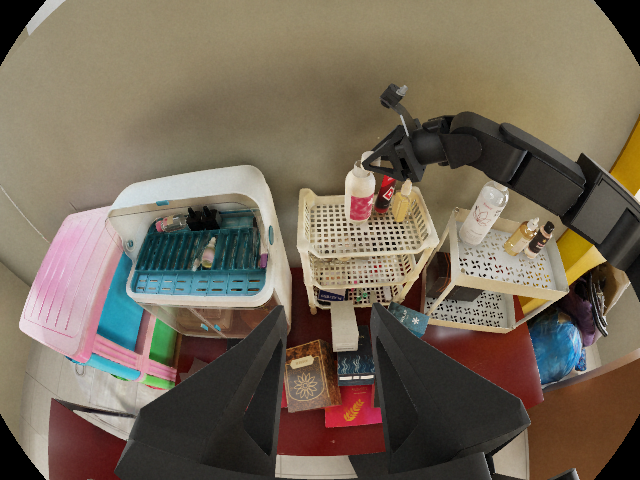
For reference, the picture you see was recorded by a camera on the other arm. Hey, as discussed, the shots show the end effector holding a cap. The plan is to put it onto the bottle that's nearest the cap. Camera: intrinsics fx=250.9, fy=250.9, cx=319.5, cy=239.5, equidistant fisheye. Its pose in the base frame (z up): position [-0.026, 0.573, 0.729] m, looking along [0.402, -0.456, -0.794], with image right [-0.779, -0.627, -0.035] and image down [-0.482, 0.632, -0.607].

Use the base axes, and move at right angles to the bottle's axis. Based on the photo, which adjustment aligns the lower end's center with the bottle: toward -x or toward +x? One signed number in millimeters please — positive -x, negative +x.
-18.1
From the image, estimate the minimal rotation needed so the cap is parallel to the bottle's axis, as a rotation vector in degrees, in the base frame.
[2, 2, 0]
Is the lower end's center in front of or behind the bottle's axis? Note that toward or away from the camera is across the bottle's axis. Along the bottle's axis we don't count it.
in front
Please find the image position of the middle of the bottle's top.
(362, 164)
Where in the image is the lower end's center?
(370, 166)
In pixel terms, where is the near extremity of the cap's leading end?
(369, 172)
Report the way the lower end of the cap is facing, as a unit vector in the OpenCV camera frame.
[0.04, 0.57, 0.82]
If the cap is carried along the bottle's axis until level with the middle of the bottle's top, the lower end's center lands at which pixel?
(370, 168)
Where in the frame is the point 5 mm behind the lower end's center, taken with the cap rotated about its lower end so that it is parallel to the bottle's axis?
(370, 164)
